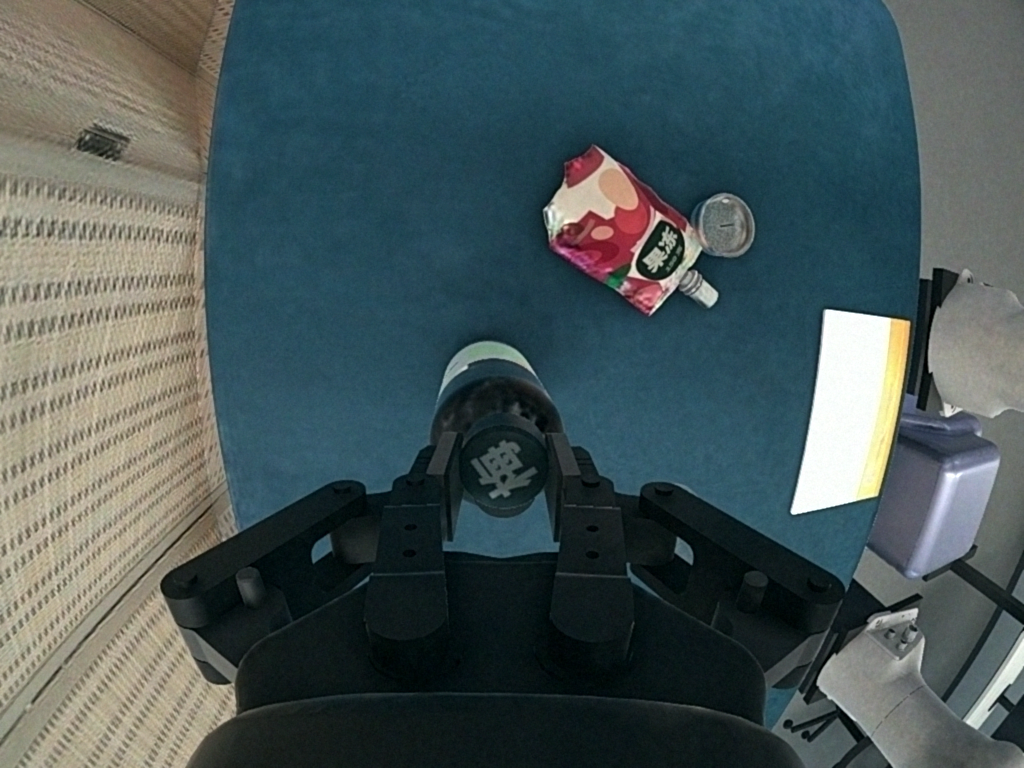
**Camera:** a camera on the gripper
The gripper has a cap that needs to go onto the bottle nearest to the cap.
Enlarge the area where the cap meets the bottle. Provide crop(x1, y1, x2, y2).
crop(370, 310, 600, 540)
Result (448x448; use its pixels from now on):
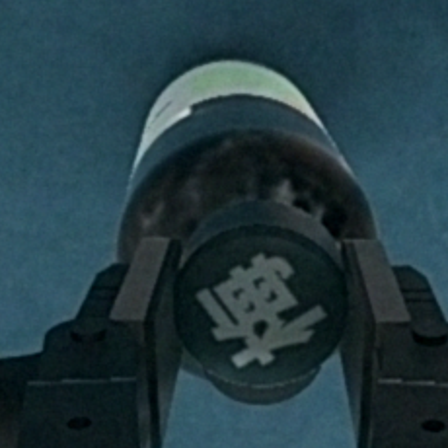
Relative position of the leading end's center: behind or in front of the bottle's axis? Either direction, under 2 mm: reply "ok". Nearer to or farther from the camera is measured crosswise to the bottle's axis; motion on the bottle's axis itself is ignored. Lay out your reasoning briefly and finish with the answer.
Leading end at [261, 277], bottle at [262, 351]
Gap along the axis ≈ 3.3 mm
Pushed straight on, it lands at [260, 271]
Its miss has a component of 79.5 px toward the viewer
Scale that way ≈ 4.84 px/mm
Offset = 79.5 / 4.84 = 16.4 mm
=> In front
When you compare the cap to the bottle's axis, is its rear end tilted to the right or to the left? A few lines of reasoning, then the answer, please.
Leading end at [261, 277]
10 mm back along its center line: [260, 300]
If it were straight, that would be at [265, 299]
The difference has a component of 4.9 px to the left
At about 5.88 px/mm, that's 4.9 / 5.88 = 0.8 mm
Its rear end leans asin(0.8 / 10) = 5° that way, so its leading end points to the right
=> Left
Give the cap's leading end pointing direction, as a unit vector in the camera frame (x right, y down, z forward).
[0.00, -0.25, 0.97]
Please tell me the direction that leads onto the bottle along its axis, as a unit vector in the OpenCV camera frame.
[-0.09, -0.23, 0.97]
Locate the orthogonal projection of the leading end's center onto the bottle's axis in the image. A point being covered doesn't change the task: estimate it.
[263, 359]
